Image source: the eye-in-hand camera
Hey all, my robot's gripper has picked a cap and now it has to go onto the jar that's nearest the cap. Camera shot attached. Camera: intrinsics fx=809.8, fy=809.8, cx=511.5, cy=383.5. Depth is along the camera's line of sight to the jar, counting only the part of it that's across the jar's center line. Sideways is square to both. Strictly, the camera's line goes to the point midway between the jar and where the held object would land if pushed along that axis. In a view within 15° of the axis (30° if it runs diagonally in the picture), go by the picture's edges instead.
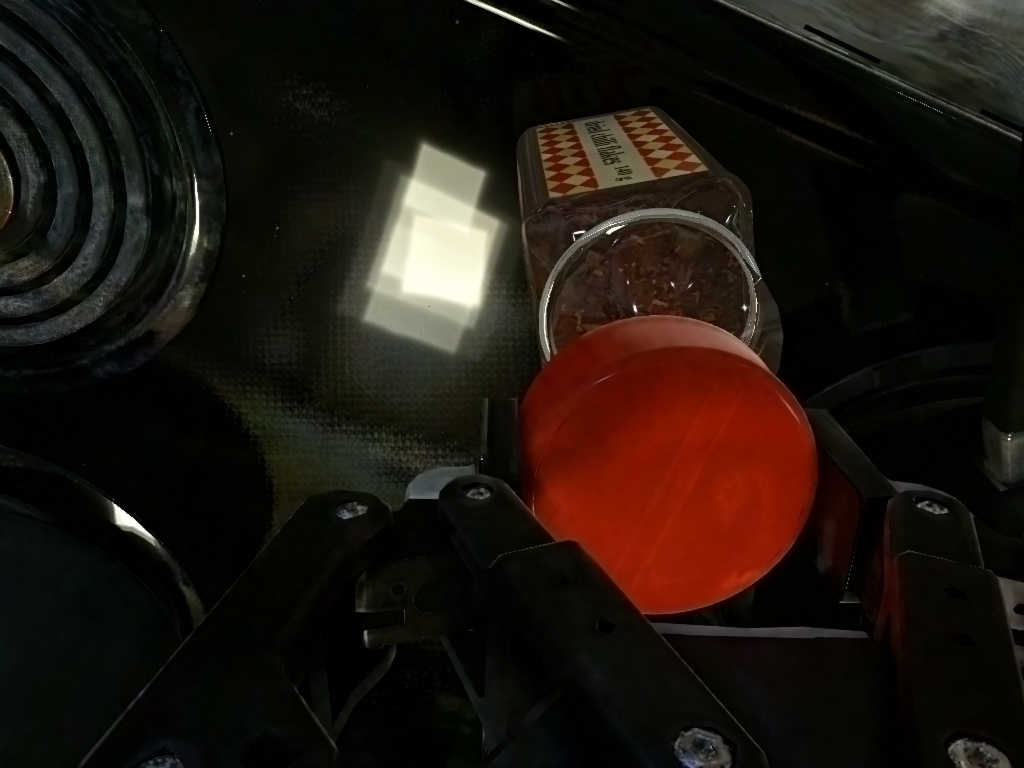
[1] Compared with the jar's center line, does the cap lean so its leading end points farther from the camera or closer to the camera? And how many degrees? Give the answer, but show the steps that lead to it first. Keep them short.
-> If it were straight, the cap would be seen about 33° from end-on
It's seen about 28° from end-on
Its rear end leans 33 - 28 = 5° closer to the camera, so its leading end points farther from the camera
Answer: Farther, 5°
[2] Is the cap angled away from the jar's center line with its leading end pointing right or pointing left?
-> Left
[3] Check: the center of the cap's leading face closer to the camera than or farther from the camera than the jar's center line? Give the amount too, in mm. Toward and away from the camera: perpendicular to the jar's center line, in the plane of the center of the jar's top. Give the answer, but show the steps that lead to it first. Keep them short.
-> Leading end at (647, 443), jar at (666, 356)
Gap along the axis ≈ 15.9 mm
Pushed straight on, it lands at (636, 406)
Its miss has a component of 37.8 px farther from the camera
Scale that way ≈ 3.96 px/mm
Offset = 37.8 / 3.96 = 9.5 mm
Answer: Farther, 9.5 mm
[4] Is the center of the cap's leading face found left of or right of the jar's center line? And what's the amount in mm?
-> Left, 9.8 mm
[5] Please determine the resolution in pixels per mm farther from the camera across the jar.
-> 4.1
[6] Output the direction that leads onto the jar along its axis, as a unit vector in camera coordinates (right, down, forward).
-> [-0.01, -0.46, 0.89]
